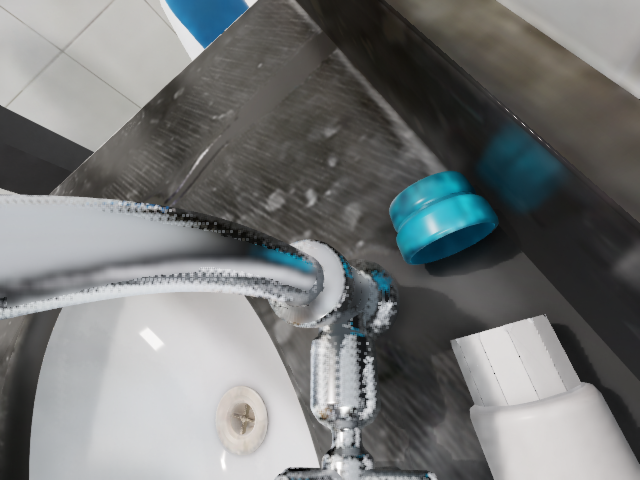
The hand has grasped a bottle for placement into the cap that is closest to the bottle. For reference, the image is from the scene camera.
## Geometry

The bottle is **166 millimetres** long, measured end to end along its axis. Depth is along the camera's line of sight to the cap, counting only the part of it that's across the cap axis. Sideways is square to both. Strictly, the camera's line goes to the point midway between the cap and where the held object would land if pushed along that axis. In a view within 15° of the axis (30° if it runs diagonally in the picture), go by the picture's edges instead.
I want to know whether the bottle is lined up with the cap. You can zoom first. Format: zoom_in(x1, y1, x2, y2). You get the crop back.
zoom_in(270, 110, 640, 480)
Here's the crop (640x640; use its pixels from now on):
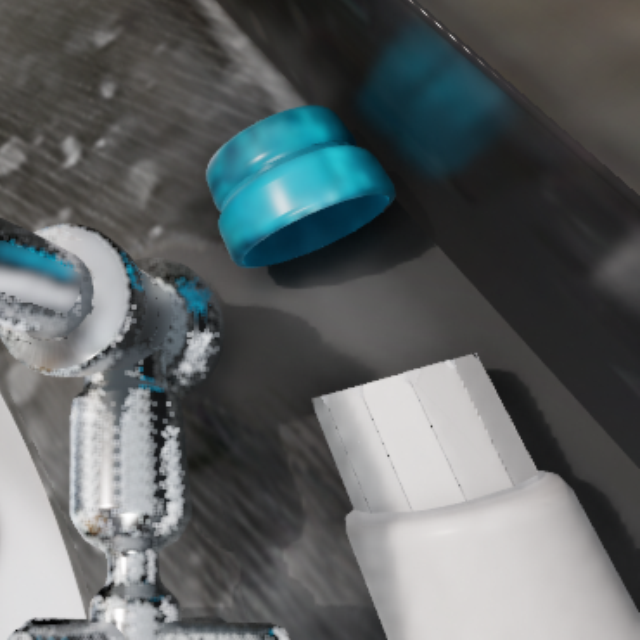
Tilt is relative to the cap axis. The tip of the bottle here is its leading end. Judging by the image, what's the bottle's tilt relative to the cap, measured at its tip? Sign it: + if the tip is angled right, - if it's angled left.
3°
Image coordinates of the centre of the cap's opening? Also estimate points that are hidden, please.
(313, 233)
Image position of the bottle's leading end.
(389, 376)
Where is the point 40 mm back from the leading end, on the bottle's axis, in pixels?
(487, 590)
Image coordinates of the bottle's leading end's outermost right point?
(476, 352)
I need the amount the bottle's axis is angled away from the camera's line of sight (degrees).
90°
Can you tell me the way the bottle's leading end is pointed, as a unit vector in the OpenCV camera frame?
[-0.25, -0.89, 0.38]
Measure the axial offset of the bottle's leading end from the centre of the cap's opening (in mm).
34.7 mm
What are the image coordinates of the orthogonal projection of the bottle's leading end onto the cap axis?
(389, 376)
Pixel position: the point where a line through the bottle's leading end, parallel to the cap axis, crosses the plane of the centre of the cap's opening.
(314, 233)
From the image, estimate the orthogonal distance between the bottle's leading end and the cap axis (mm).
0.4 mm
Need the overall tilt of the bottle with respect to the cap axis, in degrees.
3°
